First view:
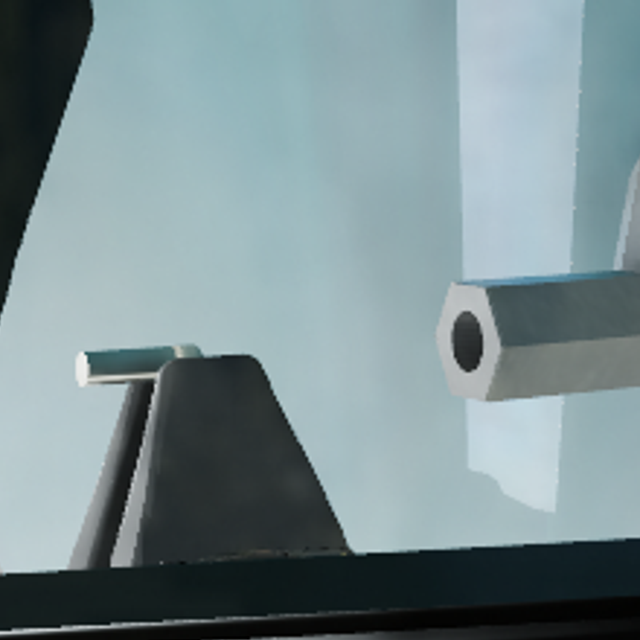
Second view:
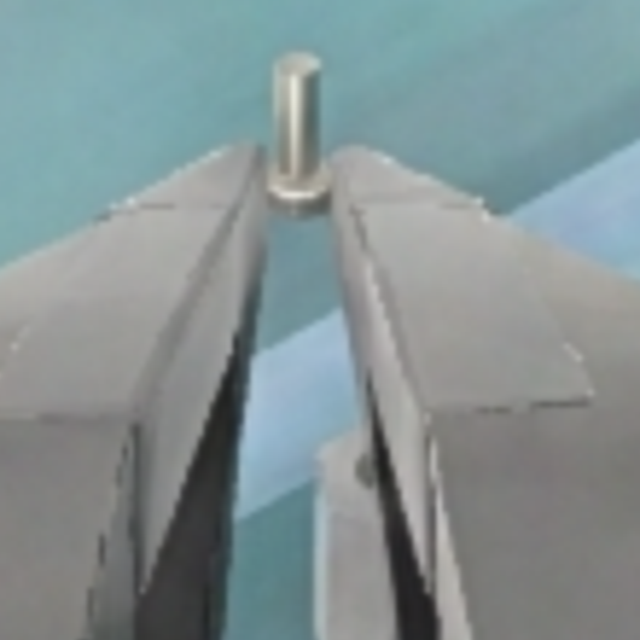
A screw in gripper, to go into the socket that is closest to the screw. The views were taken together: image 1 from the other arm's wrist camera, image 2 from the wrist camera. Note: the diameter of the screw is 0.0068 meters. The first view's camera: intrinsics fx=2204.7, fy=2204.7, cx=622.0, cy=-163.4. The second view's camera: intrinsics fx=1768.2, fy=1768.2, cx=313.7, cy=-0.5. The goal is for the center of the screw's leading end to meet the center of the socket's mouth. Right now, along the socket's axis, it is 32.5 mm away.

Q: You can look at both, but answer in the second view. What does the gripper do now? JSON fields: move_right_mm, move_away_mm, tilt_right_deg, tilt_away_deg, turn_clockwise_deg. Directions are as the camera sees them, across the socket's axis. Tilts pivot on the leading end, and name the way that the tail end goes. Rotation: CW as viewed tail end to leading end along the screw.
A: {"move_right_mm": 9.5, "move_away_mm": -1.3, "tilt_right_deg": 1, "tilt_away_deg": -1, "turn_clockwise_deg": 0}
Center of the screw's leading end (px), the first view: (196, 372)
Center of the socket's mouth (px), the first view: (467, 341)
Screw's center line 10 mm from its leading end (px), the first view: (117, 378)
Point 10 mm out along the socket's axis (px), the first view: (397, 347)
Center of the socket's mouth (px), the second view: (391, 469)
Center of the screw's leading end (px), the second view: (300, 201)
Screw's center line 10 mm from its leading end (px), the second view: (298, 111)
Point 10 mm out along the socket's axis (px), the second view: (394, 395)
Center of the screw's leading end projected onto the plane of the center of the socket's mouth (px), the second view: (299, 458)
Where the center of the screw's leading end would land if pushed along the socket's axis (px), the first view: (429, 351)
